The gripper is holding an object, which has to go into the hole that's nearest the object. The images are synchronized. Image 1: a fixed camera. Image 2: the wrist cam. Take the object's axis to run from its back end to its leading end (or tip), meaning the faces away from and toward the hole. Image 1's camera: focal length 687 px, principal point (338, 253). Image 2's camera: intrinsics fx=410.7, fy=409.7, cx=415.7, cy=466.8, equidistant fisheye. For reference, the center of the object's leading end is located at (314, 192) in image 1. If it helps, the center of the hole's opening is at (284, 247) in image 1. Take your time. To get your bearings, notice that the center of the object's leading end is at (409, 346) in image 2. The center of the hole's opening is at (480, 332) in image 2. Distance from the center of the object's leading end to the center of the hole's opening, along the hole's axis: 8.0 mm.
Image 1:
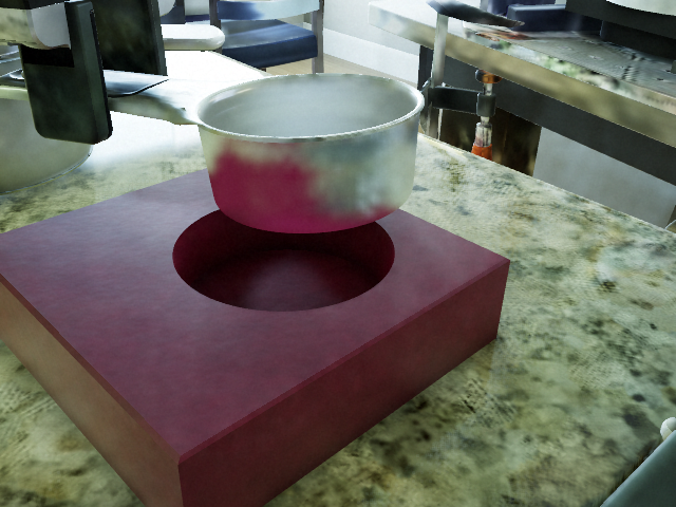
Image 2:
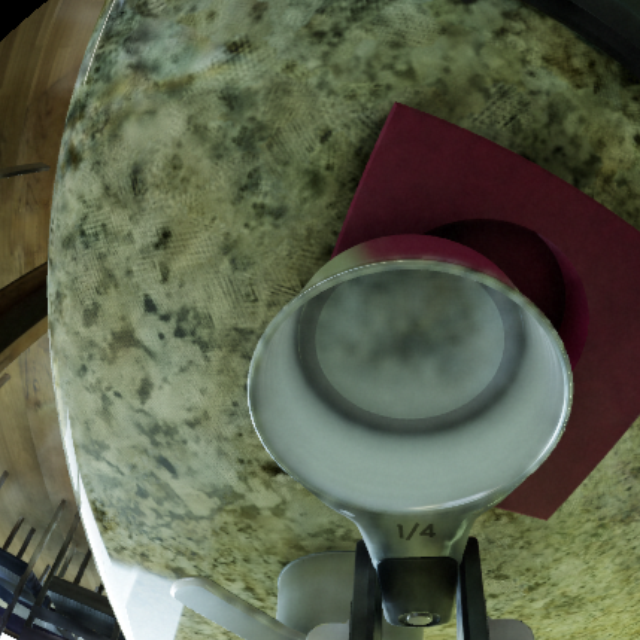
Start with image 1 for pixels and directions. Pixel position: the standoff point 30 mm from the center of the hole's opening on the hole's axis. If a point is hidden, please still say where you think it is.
(283, 138)
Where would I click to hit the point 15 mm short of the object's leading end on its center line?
(310, 140)
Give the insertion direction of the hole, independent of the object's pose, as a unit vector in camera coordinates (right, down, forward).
[-0.03, 0.86, 0.51]
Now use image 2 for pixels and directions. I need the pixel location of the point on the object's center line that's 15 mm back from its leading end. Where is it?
(410, 385)
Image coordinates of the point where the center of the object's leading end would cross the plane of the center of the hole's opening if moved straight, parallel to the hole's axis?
(409, 332)
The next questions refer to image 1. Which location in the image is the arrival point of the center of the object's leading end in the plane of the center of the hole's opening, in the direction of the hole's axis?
(313, 218)
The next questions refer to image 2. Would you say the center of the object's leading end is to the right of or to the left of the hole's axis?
left
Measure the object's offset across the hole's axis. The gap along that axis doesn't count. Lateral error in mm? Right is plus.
-17.0 mm
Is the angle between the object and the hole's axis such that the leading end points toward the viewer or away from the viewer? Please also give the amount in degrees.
toward, 4°
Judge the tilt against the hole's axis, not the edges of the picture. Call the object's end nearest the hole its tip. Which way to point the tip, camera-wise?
Away from the camera.
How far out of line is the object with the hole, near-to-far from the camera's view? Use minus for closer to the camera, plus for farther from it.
-4.4 mm
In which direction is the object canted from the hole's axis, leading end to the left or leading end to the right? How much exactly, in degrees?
right, 2°
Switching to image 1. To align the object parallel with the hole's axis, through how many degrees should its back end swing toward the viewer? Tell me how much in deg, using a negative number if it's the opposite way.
3
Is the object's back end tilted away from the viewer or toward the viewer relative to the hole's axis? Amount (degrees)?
away, 3°
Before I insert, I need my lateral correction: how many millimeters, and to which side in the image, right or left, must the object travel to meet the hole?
7.8 mm, left
